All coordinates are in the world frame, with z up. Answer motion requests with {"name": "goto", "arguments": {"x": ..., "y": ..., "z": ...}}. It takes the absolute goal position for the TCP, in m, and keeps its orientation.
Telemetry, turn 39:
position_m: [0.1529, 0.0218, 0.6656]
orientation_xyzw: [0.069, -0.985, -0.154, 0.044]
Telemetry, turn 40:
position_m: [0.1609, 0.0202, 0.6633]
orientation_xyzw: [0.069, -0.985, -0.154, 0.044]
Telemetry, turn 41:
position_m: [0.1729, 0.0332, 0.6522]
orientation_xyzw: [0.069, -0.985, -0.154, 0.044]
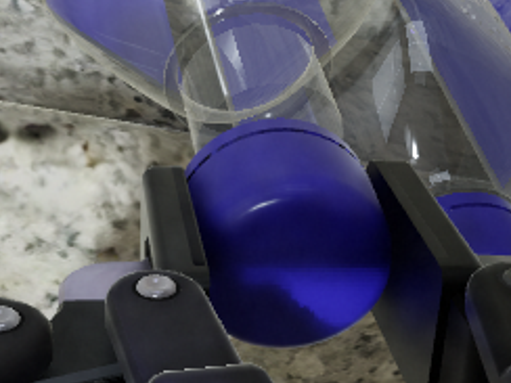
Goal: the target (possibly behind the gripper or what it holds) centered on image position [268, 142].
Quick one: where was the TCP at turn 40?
[0.1609, 0.0202, 0.6633]

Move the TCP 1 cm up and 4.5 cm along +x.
{"name": "goto", "arguments": {"x": 0.2179, "y": 0.0332, "z": 0.6622}}

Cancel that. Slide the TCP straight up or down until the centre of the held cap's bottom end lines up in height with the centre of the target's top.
{"name": "goto", "arguments": {"x": 0.1729, "y": 0.0332, "z": 0.6352}}
